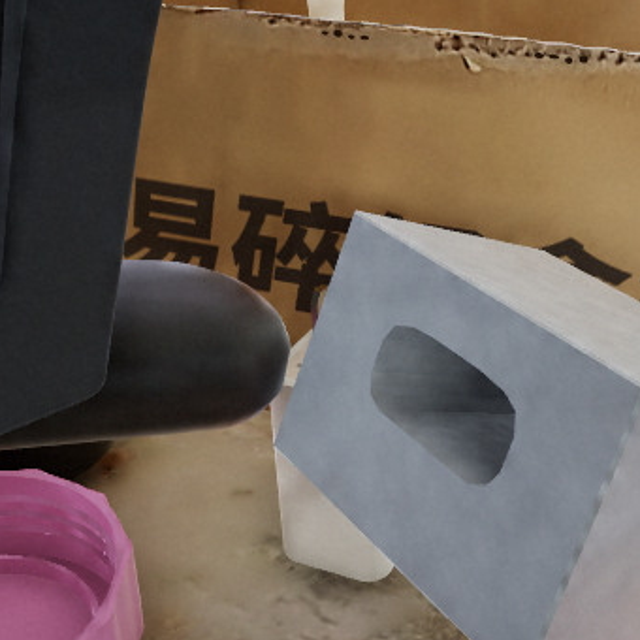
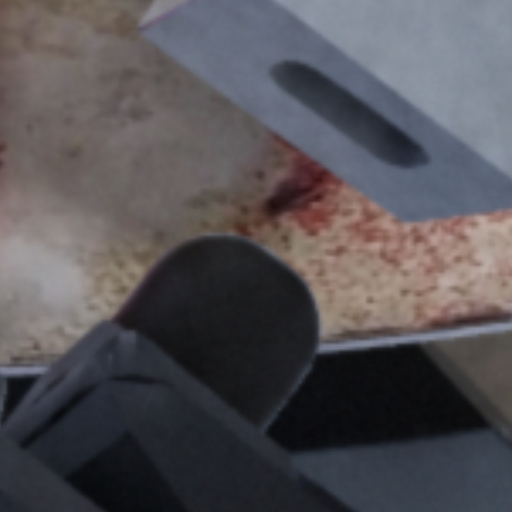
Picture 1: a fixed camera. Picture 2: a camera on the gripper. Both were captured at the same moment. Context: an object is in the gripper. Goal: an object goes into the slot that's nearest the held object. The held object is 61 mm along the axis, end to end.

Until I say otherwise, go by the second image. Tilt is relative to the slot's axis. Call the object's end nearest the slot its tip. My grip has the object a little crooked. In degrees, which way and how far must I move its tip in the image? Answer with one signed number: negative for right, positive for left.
8°

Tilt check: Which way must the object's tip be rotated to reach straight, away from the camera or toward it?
The tip must be rotated 6° away from the camera.

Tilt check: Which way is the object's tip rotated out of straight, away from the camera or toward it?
The tip is rotated 6° toward the camera.

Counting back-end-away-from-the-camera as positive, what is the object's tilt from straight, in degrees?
6 degrees

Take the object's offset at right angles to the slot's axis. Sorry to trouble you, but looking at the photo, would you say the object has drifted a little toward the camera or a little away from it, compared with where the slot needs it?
toward

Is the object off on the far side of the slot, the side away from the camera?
No
